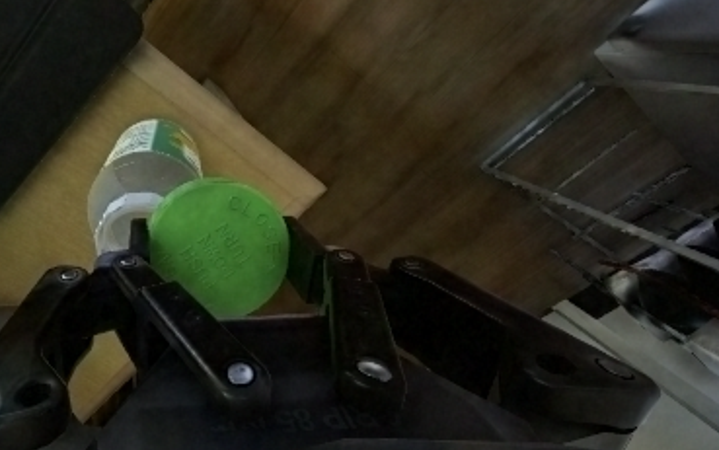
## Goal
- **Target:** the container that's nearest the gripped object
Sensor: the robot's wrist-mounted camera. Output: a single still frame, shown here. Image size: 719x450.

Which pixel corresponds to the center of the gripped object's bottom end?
[210, 242]
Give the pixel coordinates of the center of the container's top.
[140, 245]
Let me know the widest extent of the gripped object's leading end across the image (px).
131
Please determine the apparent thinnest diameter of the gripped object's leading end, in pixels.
124
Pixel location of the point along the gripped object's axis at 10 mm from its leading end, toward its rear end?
[215, 248]
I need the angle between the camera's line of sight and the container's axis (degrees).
31
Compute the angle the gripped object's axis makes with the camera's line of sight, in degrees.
19
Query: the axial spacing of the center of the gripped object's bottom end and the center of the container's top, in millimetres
32.7
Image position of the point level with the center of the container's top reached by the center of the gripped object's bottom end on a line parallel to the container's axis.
[206, 211]
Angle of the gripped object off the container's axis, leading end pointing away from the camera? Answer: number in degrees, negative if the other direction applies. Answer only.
15
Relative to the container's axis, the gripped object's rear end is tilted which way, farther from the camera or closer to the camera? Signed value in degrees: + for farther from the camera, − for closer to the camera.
-15
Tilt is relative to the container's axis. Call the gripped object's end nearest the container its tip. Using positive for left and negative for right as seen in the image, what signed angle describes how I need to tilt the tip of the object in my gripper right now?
-5°
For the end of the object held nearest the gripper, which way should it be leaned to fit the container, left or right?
left
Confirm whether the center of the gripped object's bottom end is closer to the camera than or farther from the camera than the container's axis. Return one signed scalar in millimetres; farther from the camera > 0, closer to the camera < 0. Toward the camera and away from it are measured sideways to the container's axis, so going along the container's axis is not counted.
-22.4
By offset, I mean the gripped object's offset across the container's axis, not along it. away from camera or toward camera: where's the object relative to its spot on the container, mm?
toward camera, 22.4 mm
